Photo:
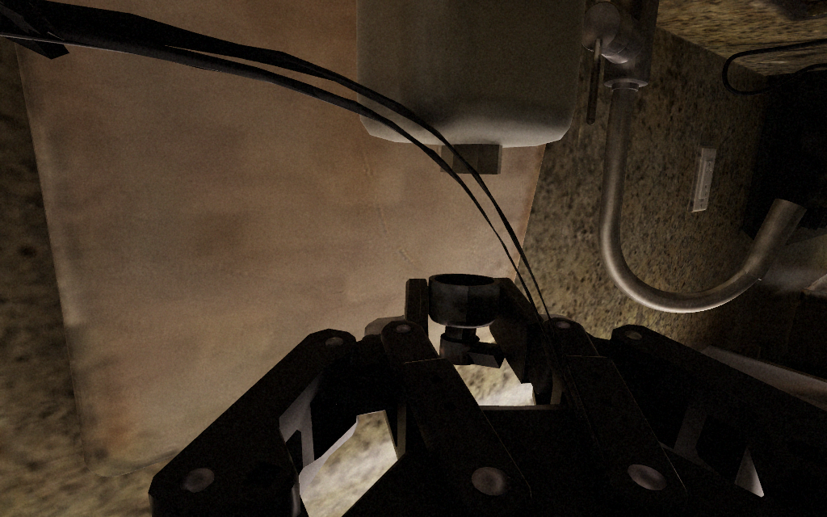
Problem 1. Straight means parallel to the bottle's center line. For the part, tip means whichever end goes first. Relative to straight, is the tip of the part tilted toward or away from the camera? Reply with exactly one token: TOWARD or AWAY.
AWAY
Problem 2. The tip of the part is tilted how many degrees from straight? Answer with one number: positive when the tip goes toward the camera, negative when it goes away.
-3°
